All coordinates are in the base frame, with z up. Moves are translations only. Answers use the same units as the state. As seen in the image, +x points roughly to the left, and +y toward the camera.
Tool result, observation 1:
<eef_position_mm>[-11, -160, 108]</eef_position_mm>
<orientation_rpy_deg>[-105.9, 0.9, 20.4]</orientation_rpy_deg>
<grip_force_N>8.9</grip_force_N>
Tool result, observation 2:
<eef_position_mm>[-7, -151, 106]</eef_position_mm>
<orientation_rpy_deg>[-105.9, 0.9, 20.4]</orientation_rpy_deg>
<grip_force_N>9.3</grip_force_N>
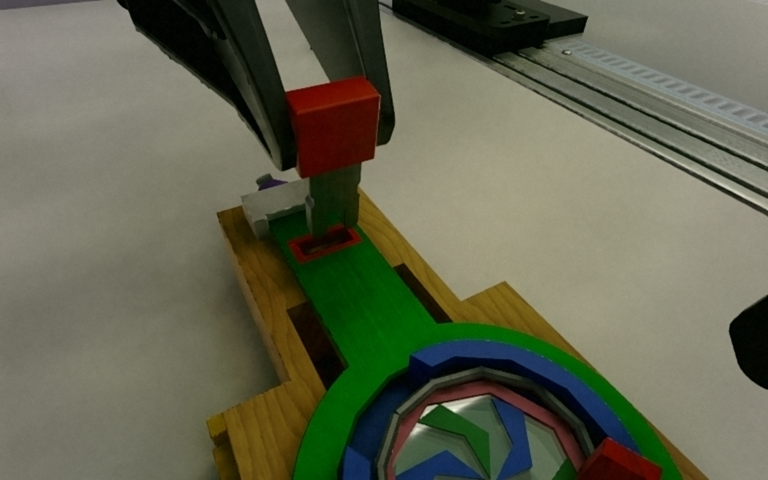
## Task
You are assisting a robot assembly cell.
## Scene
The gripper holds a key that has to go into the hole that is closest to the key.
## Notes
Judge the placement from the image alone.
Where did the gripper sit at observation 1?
[-11, -160, 108]
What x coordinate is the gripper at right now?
-7
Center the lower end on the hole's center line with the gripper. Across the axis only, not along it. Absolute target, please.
[-4, -152, 106]
